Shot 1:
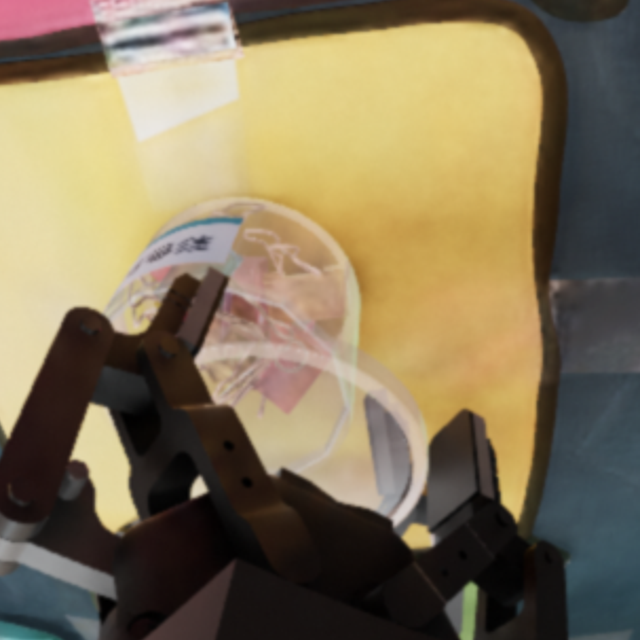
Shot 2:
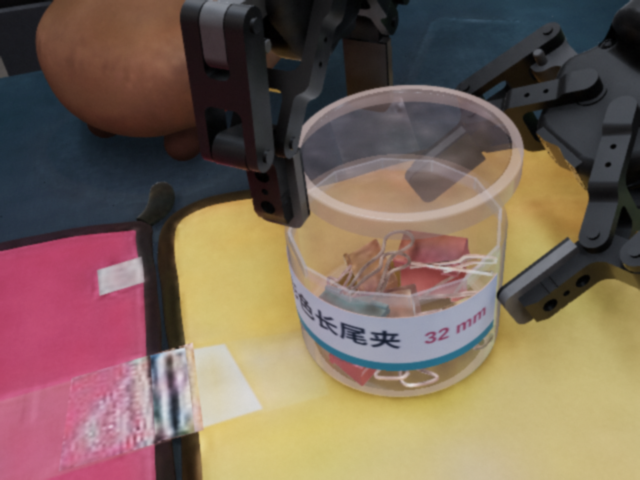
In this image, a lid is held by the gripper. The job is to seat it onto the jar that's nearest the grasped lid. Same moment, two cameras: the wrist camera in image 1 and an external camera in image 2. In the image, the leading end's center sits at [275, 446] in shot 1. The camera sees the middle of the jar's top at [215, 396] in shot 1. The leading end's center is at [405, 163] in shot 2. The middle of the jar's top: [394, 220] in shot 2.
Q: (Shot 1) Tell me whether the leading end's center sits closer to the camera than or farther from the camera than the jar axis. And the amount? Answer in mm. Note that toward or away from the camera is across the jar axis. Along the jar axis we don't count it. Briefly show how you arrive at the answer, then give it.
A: Shot 1: leading end at [275, 446], jar at [215, 396]
Shot 2: leading end at [405, 163], jar at [394, 220]
Let g be the gap along the axis, d the offset away from shot 1's camera, and s the offset to the right in shot 1
s ≈ 23.8 mm
In shot 1 it looks 9.6 mm out along the axis: 0.68 g + 0.73 d - 0.05 s = 9.6
In shot 2 it looks 5.8 mm across the axis (right is positive): 0.99 d + 0.11 s = 5.8
Solving: g = 12.4 mm, d = 3.2 mm
Answer: Farther, 3.2 mm
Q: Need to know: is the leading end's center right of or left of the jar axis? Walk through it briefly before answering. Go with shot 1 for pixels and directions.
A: Leading end at [275, 446], jar at [215, 396]
Gap along the axis ≈ 12.7 mm
Pushed straight on, it lands at [280, 420]
Its miss has a component of 69.7 px right
Scale that way ≈ 2.93 px/mm
Offset = 69.7 / 2.93 = 23.8 mm
Answer: Right
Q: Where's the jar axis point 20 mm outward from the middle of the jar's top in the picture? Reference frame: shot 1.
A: [201, 436]
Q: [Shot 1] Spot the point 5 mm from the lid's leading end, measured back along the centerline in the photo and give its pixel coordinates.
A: [272, 457]
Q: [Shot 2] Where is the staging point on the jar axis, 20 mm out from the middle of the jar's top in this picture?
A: [392, 183]
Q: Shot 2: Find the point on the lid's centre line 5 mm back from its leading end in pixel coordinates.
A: [404, 153]
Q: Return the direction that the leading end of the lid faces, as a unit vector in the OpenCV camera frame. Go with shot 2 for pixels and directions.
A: [0.09, 0.74, 0.67]
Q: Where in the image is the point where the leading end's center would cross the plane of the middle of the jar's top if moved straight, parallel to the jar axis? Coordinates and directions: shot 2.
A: [405, 186]
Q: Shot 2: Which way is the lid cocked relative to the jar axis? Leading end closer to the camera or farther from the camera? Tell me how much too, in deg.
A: Farther, 1 degree
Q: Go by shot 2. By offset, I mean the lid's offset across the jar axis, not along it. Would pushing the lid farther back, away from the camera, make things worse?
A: Yes
